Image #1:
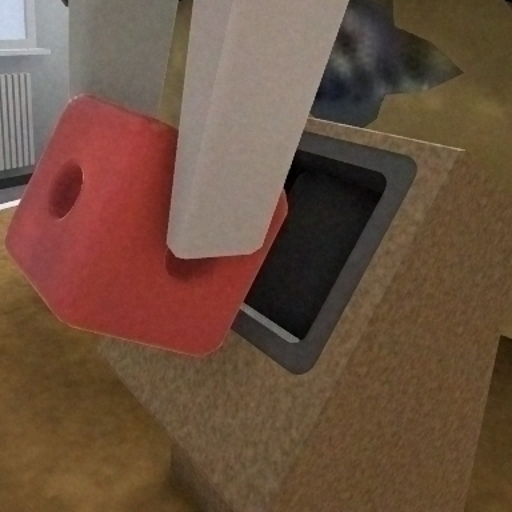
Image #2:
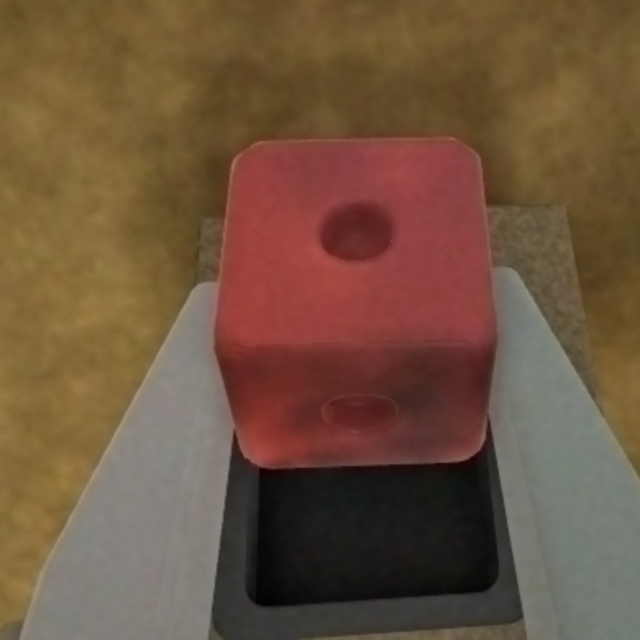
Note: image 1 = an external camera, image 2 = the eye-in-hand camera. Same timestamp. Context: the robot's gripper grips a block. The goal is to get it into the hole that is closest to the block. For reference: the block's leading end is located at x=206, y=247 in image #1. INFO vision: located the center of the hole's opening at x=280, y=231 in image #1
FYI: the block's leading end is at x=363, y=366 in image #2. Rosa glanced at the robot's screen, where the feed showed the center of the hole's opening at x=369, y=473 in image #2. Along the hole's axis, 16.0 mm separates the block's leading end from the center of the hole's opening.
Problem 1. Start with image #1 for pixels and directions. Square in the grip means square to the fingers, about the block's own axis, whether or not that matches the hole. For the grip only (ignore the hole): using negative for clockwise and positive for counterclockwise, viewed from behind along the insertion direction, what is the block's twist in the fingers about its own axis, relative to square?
-2°
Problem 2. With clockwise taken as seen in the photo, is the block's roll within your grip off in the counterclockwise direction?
No
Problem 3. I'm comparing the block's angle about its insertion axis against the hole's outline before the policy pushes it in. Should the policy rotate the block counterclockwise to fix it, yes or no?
Yes.
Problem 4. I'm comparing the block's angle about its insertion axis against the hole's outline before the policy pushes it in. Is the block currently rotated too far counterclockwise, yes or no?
No.
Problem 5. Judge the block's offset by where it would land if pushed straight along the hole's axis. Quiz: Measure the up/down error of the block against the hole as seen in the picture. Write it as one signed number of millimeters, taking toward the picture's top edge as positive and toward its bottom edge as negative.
-10.4 mm
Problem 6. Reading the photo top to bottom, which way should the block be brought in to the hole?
Toward the top
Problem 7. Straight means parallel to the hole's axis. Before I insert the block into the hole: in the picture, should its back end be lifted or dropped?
Lifted
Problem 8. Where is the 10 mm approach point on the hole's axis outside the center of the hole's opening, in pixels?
x=250, y=212
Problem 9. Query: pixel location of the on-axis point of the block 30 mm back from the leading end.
x=80, y=197
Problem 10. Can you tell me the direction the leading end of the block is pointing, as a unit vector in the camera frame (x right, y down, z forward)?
[0.74, 0.34, 0.59]
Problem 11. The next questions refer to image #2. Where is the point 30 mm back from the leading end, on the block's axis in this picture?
x=356, y=243
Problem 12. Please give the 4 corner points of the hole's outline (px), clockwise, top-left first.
x=251, y=369, x=476, y=358, x=501, y=591, x=244, y=608
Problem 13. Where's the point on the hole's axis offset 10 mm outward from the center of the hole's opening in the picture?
x=368, y=449
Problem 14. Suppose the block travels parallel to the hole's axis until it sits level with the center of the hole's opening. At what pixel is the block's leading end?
x=365, y=410
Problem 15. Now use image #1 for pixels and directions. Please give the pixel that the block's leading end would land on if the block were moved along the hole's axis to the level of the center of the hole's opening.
x=257, y=274
